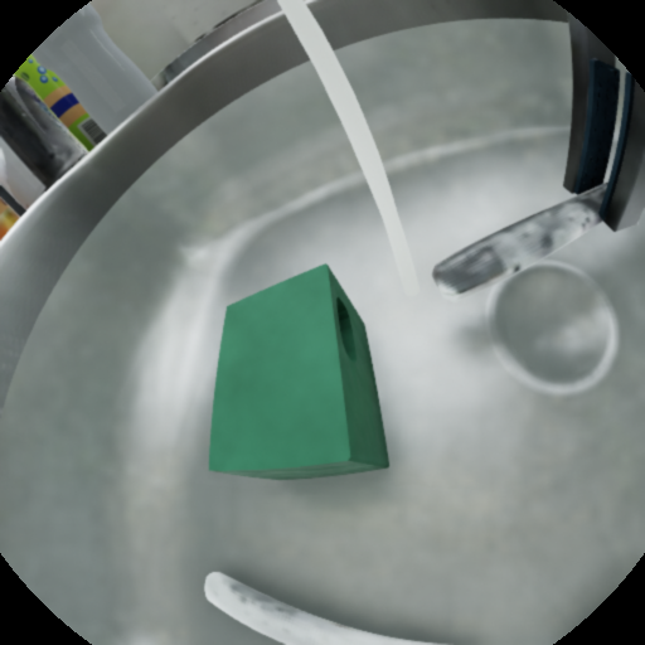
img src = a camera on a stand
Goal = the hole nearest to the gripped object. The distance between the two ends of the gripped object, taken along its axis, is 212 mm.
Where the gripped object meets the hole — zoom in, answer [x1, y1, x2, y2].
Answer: [260, 160, 640, 540]
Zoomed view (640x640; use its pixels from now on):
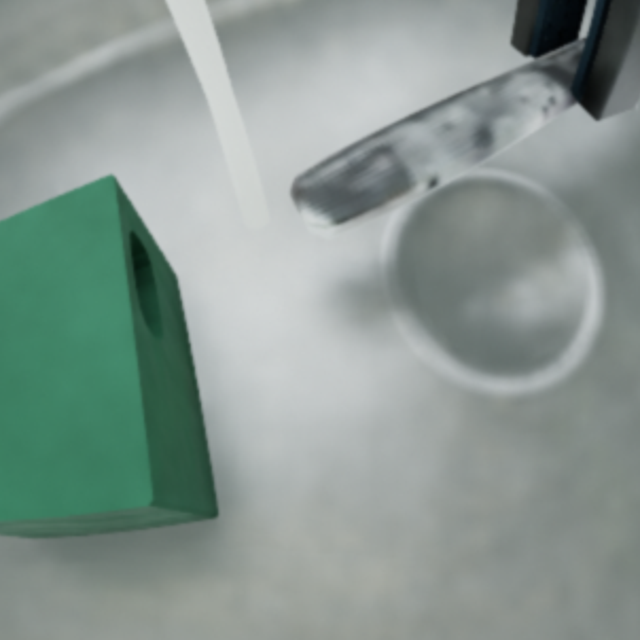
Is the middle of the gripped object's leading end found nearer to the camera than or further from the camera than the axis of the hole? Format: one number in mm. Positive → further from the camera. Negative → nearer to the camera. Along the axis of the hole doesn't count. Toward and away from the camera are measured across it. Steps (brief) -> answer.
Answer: Leading end at [299, 212], hole at [146, 284]
Gap along the axis ≈ 30.7 mm
Pushed straight in, it lands at [153, 262]
Its miss has a component of 13.2 px further from the camera
Scale that way ≈ 1.16 px/mm
Offset = 13.2 / 1.16 = 11.4 mm
Answer: 11.4
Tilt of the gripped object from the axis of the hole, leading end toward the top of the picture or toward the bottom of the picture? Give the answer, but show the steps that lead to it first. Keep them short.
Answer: Leading end at [299, 212]
50 mm back along its center line: [496, 113]
If it were straight, that would be at [504, 141]
The difference has a component of 28.5 px toward the top of the picture
At about 4.89 px/mm, that's 28.5 / 4.89 = 5.8 mm
Its back end leans asin(5.8 / 50) = 7° that way, so its leading end points toward the bottom of the picture
Answer: Down
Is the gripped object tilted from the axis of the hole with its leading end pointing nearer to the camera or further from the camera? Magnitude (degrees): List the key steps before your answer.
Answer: Leading end at [299, 212]
50 mm back along its center line: [496, 113]
If it were straight, that would be at [504, 141]
The difference has a component of 4.0 px nearer to the camera
At about 2.41 px/mm, that's 4.0 / 2.41 = 1.7 mm
Its back end leans asin(1.7 / 50) = 2° that way, so its leading end points further from the camera
Answer: Further, 2°
